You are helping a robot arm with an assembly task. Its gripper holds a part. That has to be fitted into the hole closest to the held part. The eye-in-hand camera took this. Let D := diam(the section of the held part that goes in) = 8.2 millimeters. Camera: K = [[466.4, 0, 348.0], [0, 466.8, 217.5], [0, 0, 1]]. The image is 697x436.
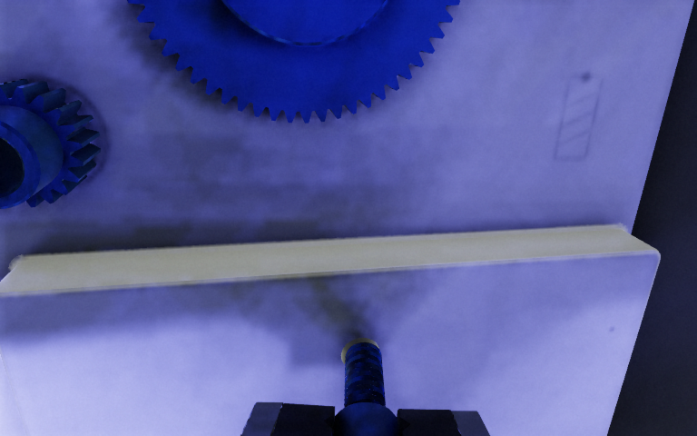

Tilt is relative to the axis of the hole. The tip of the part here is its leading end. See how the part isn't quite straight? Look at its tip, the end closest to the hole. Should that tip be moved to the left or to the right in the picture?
Left
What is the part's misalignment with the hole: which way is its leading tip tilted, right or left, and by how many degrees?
Right, 11 degrees
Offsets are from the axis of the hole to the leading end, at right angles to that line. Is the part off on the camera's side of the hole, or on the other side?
the camera's side
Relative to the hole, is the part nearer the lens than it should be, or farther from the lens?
Nearer
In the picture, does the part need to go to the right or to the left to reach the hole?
It needs to go to the left.
